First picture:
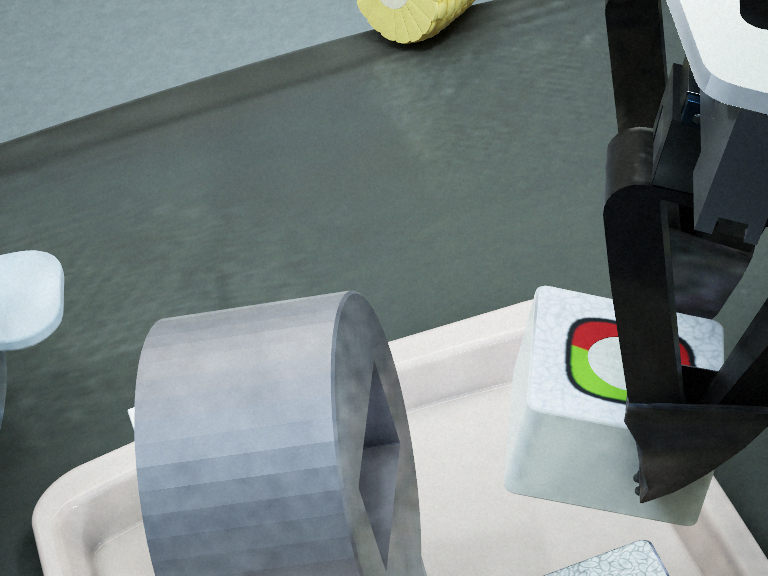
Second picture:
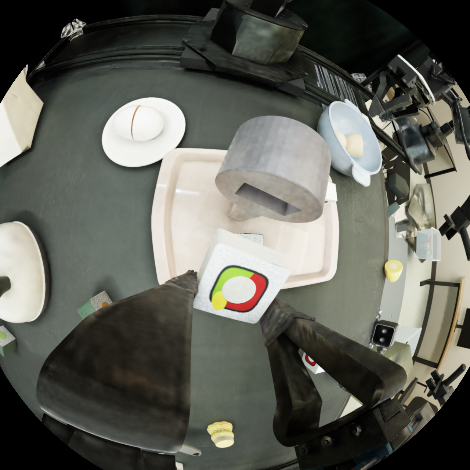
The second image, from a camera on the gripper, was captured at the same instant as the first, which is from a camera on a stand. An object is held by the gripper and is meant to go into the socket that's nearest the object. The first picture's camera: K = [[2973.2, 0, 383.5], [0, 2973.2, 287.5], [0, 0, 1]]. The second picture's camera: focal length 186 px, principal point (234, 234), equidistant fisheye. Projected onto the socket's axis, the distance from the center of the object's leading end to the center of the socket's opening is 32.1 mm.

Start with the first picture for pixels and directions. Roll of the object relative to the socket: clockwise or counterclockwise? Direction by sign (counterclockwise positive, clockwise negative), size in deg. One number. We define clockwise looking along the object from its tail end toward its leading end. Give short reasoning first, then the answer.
Across its leading end, its midline runs from (507, 427) to (531, 343)
Matched to the socket, that would run from (507, 427) to (531, 343)
So it's rolled about 0°
Answer: 0

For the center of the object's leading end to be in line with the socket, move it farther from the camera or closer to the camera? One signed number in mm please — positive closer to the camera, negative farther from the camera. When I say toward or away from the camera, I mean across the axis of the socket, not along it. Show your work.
The first picture: leading end at (519, 386), socket at (380, 464)
The second picture: leading end at (253, 247), socket at (267, 201)
Let g be the gap along the axis, d the offset away from the first picture's camera, and s the offset downward in the first picture
s ≈ -11.2 mm
In the first picture it looks 27.9 mm out along the axis: 0.98 g + 0.21 d = 27.9
In the second picture it looks 0.8 mm across the axis (right is positive): 0.54 d - 0.84 s = 0.8
Solving: g = 31.9 mm, d = -15.9 mm
Answer: -15.9

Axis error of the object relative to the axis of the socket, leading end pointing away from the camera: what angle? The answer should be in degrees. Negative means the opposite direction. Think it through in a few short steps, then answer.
If it were straight, the object would be seen about 81° from end-on
It's seen about 96° from end-on
Its tail end leans 96 - 81 = 15° farther from the camera, so its leading end points closer to the camera
Answer: -15

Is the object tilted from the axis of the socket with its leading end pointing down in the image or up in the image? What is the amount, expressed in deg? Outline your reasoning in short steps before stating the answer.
Leading end at (519, 386)
20 mm back along its center line: (622, 406)
If it were straight, that would be at (623, 371)
The difference has a component of 34.8 px down in the image
At about 5.34 px/mm, that's 34.8 / 5.34 = 6.5 mm
Its tail end leans asin(6.5 / 20) = 19° that way, so its leading end points up in the image
Answer: Up, 19°

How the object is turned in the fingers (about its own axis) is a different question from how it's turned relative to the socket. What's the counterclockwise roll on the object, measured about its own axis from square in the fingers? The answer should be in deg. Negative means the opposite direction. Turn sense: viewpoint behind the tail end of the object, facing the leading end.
1
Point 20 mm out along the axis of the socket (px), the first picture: (479, 450)
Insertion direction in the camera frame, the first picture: [-0.97, 0.15, 0.20]
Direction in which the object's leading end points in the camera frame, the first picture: [-0.98, -0.19, -0.05]
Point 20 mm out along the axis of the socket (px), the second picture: (257, 231)
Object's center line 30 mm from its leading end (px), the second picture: (228, 295)
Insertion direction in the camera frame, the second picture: [0.33, -0.93, 0.15]
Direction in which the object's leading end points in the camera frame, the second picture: [0.41, -0.87, -0.26]
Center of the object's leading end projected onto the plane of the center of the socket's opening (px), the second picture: (272, 188)
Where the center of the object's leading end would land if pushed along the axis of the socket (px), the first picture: (354, 409)
